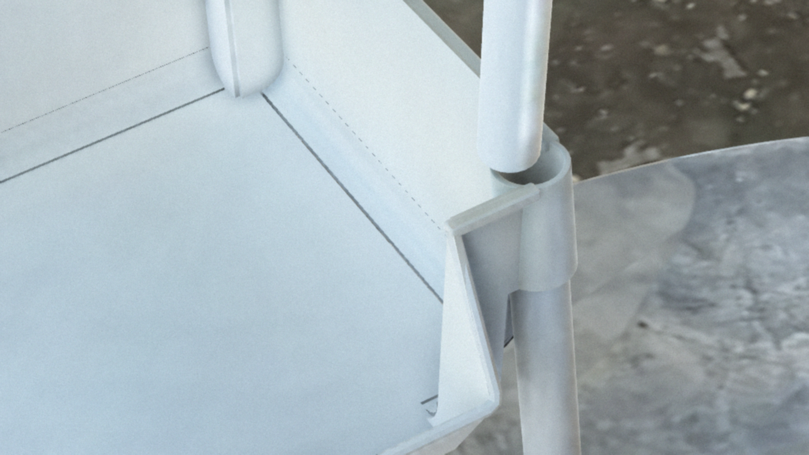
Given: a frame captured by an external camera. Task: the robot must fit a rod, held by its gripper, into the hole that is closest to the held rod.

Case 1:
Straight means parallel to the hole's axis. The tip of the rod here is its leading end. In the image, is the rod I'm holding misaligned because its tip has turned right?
No

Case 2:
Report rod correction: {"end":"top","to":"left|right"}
{"end":"top","to":"left"}

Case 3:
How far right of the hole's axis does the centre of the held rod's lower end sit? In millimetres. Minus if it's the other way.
-4.6

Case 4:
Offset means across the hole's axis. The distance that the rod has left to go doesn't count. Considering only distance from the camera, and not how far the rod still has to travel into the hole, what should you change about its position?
Move it closer to the camera

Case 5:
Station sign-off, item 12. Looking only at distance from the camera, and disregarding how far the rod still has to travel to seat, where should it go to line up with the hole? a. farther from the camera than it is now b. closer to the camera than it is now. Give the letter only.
b

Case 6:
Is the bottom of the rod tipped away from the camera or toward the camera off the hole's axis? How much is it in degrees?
Away, 6°

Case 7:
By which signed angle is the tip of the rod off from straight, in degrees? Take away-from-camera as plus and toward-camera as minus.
+6°

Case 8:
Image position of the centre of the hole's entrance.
(530, 162)

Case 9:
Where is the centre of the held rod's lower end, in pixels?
(508, 149)

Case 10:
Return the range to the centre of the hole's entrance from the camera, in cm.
56.4 cm

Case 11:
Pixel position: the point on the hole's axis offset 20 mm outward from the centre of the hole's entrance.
(524, 93)

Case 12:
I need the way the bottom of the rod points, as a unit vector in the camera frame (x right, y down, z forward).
[-0.01, 0.66, 0.75]

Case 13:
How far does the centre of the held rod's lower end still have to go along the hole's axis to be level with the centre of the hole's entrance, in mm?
3.6 mm

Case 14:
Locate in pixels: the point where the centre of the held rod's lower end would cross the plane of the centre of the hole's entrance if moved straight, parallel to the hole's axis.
(509, 161)

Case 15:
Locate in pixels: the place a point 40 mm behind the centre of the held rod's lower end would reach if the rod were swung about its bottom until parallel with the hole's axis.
(496, 7)
